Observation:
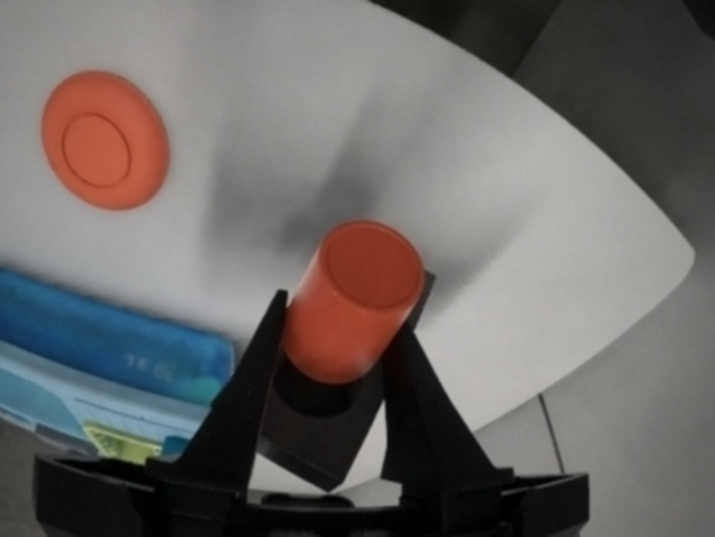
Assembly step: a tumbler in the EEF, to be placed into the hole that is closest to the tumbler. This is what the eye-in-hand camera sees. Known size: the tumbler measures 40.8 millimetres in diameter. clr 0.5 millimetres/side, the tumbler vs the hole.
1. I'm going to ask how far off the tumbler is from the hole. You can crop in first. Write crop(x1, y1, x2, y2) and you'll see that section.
crop(200, 150, 490, 440)
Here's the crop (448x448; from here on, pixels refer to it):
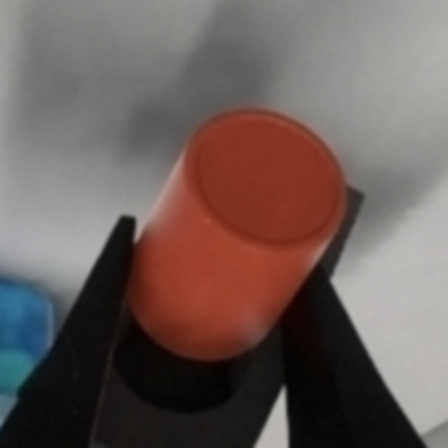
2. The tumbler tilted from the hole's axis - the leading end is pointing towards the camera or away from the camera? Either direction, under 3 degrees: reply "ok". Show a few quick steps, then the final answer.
If it were straight, the tumbler would be seen about 36° from end-on
It's seen about 25° from end-on
Its back end leans 36 - 25 = 11° towards the camera, so its leading end points away from the camera
Answer: away
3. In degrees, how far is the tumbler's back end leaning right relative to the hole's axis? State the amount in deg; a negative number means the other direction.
4
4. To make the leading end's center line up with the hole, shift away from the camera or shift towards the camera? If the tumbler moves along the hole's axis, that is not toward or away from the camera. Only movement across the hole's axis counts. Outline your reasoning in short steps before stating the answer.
Leading end at [204, 284], hole at [181, 346]
Gap along the axis ≈ 27.1 mm
Pushed straight in, it lands at [185, 333]
Its miss has a component of 13.9 px away from the camera
Scale that way ≈ 2.91 px/mm
Offset = 13.9 / 2.91 = 4.8 mm
Answer: towards
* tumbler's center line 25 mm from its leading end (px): [229, 243]
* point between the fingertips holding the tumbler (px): [217, 232]
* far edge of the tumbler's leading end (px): [230, 222]
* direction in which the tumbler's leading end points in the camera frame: [-0.27, 0.52, 0.81]
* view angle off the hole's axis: 29 degrees
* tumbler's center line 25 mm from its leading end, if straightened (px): [228, 223]
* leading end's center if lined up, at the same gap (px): [200, 298]
